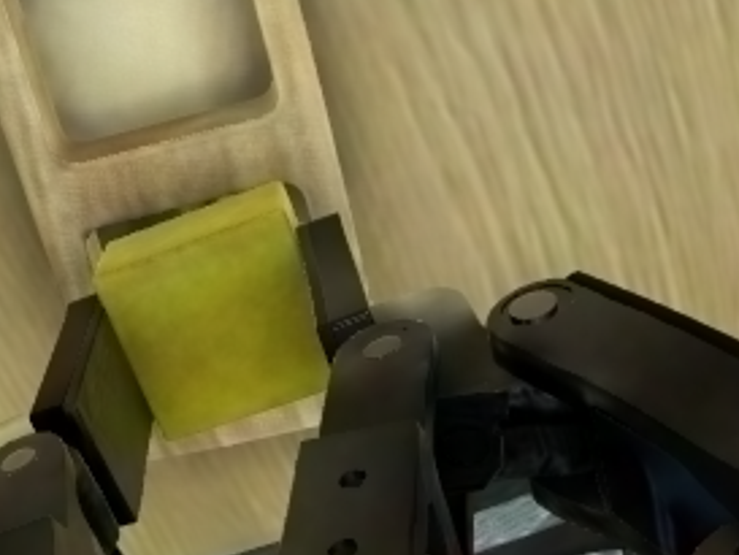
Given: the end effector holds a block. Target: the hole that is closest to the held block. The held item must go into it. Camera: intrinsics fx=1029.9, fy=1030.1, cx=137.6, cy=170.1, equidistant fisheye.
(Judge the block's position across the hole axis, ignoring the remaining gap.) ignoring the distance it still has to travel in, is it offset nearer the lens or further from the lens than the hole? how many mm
nearer the lens, 6.8 mm
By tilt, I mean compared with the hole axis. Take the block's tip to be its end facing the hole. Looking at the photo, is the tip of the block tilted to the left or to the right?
To the right.
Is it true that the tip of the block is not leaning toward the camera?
Yes
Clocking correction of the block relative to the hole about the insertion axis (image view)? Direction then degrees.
CW 7 deg
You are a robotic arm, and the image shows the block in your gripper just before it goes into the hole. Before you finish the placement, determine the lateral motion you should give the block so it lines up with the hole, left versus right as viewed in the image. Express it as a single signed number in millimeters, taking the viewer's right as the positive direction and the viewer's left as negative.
-1.5 mm
